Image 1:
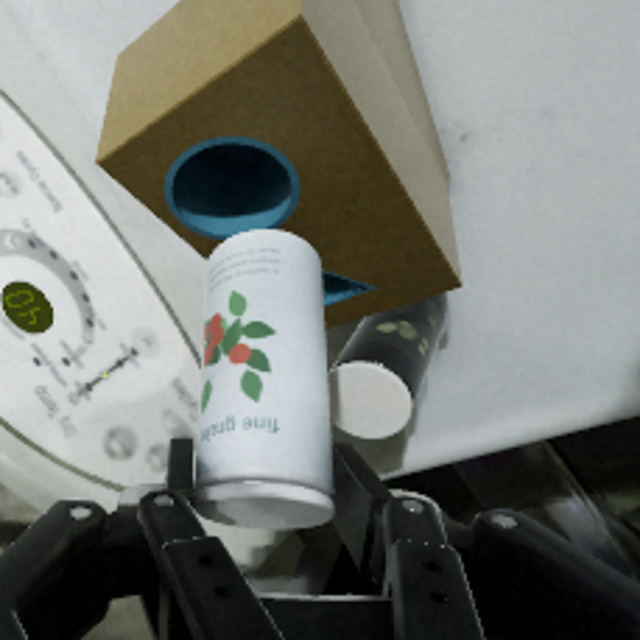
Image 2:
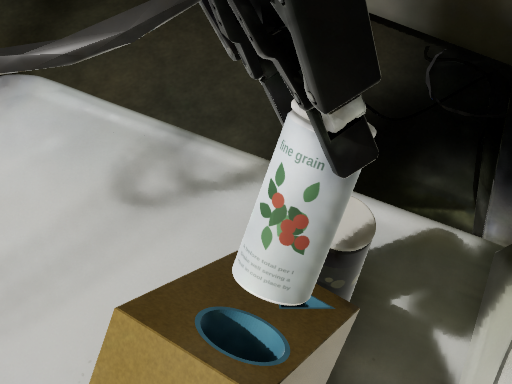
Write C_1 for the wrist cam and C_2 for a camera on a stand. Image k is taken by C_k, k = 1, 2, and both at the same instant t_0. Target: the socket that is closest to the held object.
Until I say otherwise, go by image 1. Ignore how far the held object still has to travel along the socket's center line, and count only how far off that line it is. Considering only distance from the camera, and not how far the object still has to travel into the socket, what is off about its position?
It is too far from the camera
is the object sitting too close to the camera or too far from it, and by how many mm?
too far from the camera, 14 mm
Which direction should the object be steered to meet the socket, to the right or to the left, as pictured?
It should be steered to the left.
